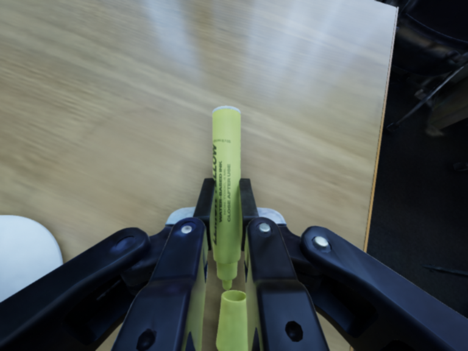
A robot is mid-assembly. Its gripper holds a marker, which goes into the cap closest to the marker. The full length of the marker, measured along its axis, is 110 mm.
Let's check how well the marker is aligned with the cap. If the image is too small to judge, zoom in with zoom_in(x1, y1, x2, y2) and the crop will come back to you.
zoom_in(170, 220, 270, 320)
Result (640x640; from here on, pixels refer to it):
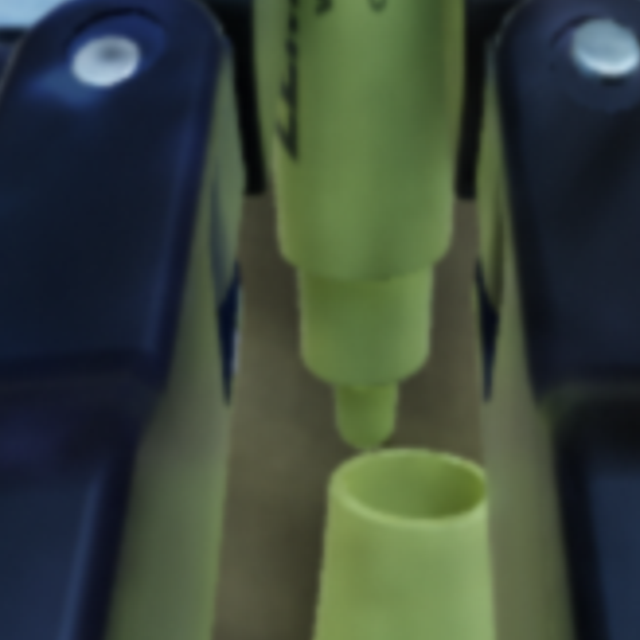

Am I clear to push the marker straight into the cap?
Not yet. Swing the marker's rear end 3° right and 13° farther from the camera, pivoting on its leading end. Move the marker 5 mm right. Then slide it straight in.

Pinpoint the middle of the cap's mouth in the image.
(415, 484)

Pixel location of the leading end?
(365, 451)

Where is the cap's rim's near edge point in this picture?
(415, 518)

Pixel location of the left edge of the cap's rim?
(345, 480)

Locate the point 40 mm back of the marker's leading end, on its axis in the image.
(364, 17)

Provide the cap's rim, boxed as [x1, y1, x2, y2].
[345, 454, 486, 518]

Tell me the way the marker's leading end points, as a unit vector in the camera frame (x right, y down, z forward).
[0.01, 1.00, -0.07]

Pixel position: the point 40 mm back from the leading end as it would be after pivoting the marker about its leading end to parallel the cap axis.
(390, 7)

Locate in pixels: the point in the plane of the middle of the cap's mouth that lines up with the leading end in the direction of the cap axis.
(364, 481)
